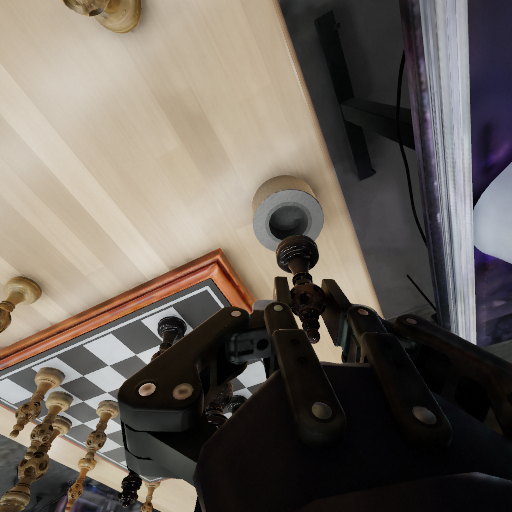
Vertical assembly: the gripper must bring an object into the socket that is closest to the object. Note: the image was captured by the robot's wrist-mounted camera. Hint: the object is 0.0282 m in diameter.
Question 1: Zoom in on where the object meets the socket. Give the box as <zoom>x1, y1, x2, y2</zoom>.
<zoom>160, 160, 410, 410</zoom>
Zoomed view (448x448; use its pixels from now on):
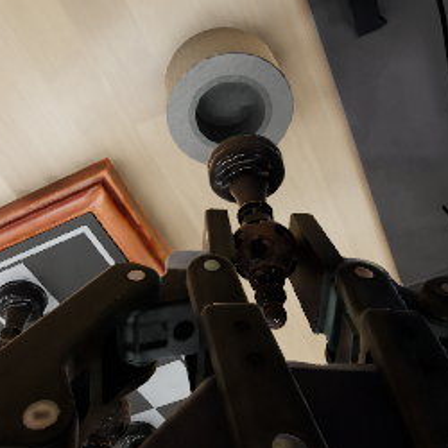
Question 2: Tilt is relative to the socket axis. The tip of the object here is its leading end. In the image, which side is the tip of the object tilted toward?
Right
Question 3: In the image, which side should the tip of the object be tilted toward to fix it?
Left
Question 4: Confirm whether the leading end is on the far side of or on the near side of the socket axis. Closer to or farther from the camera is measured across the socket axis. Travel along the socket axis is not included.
Far side
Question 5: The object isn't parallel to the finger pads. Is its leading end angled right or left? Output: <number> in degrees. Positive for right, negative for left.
-3
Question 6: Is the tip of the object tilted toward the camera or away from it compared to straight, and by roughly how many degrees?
Toward the camera, 9°
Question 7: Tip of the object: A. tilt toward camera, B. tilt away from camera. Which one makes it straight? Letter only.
B
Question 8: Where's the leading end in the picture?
(243, 161)
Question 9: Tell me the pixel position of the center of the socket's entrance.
(230, 114)
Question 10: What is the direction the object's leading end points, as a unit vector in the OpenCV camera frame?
[-0.03, -0.67, 0.74]
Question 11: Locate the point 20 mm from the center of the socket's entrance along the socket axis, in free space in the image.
(236, 136)
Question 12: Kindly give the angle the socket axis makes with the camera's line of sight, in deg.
27
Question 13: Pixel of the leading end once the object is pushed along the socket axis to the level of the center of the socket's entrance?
(231, 118)
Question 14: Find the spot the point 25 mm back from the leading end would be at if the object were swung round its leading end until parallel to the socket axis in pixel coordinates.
(255, 200)
